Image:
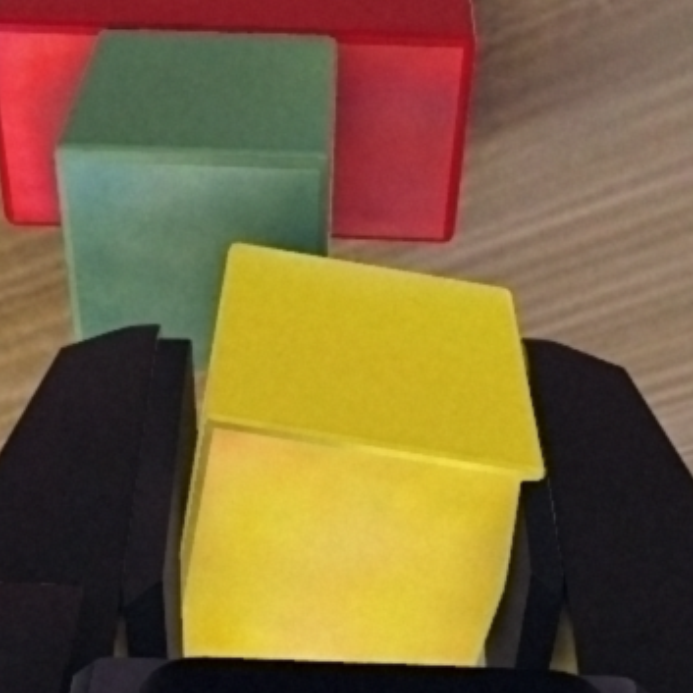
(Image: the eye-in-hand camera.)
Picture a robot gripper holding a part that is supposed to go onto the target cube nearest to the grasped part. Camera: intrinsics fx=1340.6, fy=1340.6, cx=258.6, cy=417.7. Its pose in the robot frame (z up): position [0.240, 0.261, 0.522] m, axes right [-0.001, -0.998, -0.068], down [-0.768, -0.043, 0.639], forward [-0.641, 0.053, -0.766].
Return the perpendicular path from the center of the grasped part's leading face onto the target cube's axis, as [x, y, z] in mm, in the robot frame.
[6.4, 16.8, 0.0]
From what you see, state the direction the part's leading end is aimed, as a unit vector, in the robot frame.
[-0.08, 0.01, -1.00]
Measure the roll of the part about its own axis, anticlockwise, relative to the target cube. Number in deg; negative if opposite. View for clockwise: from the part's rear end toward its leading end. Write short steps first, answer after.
Across its leading end, its midline runs from (210, 357) to (476, 401)
Matched to the target cube, that would run from (209, 374) to (480, 384)
So it's rolled about 9° clockwise
Answer: -9
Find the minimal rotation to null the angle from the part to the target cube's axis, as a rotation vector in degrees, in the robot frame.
[-1, -4, 0]
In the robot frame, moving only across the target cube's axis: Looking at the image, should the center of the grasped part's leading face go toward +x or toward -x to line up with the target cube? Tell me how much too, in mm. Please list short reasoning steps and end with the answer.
Move to the right ≈ -17.3 mm, along [-0.08, -1.00, 0.00]
Move away from the viewer ≈ -5.0 mm, along [-1.00, 0.08, 0.00]
x: -17.3 × -0.08 + -5.0 × -1.0 = 6.4 mm
Answer: 6.4 mm +x
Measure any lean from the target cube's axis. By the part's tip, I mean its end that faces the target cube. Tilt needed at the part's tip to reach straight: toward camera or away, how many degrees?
Toward, 4°
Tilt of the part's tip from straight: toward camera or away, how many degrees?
Away, 4°
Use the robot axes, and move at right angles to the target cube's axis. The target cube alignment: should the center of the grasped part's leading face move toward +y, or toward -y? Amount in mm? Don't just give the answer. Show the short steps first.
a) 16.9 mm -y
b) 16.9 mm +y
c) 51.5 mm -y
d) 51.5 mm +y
Move to the right ≈ -17.3 mm, along [-0.08, -1.00, 0.00]
Move away from the viewer ≈ -5.0 mm, along [-1.00, 0.08, 0.00]
y: -17.3 × -1.0 + -5.0 × 0.08 = 16.9 mm
Answer: b
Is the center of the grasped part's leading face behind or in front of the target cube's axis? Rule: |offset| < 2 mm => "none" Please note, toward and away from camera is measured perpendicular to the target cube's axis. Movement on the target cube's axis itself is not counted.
Behind
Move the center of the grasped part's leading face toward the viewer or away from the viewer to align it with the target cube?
Toward
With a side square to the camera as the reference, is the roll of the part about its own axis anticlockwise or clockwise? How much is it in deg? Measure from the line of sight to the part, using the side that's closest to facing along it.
11° clockwise
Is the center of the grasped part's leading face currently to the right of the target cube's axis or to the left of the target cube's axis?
Right
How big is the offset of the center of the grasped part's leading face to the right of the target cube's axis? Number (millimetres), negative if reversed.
17.3
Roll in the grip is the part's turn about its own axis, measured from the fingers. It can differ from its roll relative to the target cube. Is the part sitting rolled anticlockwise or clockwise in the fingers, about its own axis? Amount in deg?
9° clockwise
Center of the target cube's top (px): (194, 271)
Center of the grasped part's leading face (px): (344, 379)
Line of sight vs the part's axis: 34°
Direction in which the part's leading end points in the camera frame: [0.06, -0.58, 0.81]
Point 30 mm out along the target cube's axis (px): (160, 452)
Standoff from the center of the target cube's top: 9.9 mm
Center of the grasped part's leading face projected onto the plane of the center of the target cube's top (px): (346, 325)
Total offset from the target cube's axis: 18.0 mm
